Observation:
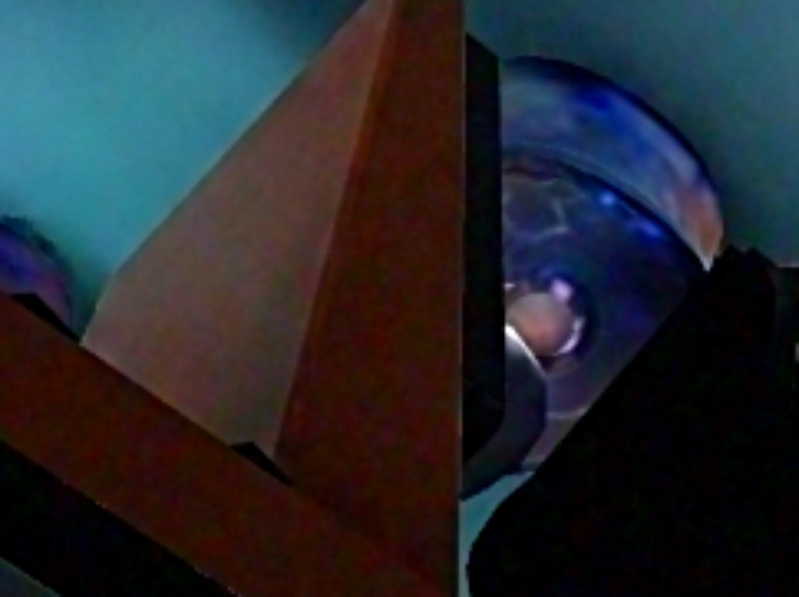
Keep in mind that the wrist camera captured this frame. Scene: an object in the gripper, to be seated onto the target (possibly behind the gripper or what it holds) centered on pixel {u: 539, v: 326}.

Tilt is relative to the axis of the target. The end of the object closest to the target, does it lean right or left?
It leans right.
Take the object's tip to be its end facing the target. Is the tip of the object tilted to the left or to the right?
The tip is tilted to the right.
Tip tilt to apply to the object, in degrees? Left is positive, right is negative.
+2.6°
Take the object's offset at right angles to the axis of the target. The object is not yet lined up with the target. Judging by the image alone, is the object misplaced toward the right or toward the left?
Toward the left
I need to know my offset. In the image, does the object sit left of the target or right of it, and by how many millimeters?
Left of it, 9.2 mm
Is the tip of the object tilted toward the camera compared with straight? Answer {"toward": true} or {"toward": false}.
{"toward": true}
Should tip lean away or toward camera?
away
